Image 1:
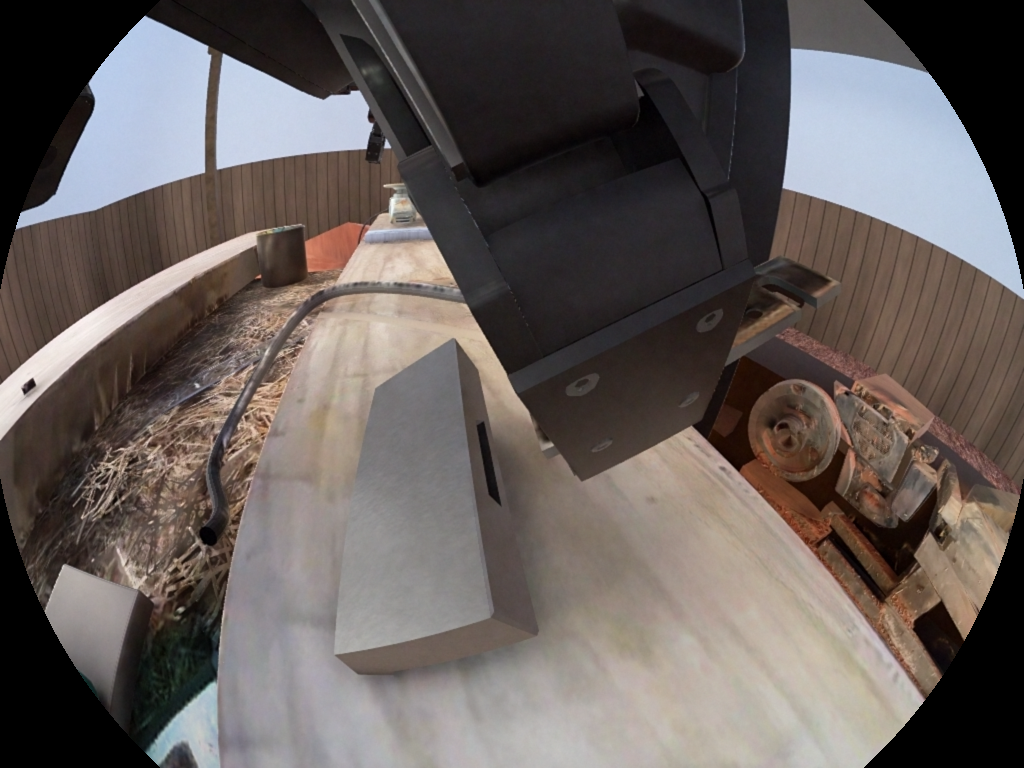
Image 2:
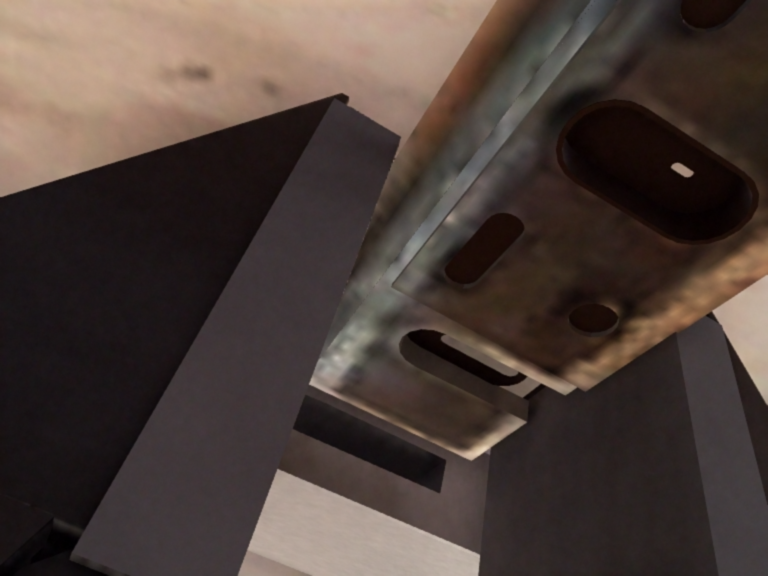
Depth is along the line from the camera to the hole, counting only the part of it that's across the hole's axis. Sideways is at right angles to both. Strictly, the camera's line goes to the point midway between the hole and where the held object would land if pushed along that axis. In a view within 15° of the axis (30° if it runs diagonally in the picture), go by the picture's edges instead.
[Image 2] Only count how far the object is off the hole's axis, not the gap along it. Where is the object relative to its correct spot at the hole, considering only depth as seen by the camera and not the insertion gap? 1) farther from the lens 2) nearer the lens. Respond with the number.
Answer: 2
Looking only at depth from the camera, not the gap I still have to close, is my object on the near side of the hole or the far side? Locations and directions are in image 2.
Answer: It's on the near side.
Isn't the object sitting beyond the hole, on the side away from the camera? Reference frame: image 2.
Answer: No
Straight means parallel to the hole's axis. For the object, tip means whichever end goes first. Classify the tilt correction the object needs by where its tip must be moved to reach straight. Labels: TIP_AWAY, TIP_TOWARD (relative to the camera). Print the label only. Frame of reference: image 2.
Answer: TIP_AWAY
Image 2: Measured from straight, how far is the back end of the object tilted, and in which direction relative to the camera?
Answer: 3°, away from the camera
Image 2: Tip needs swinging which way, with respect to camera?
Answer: Away from the camera.
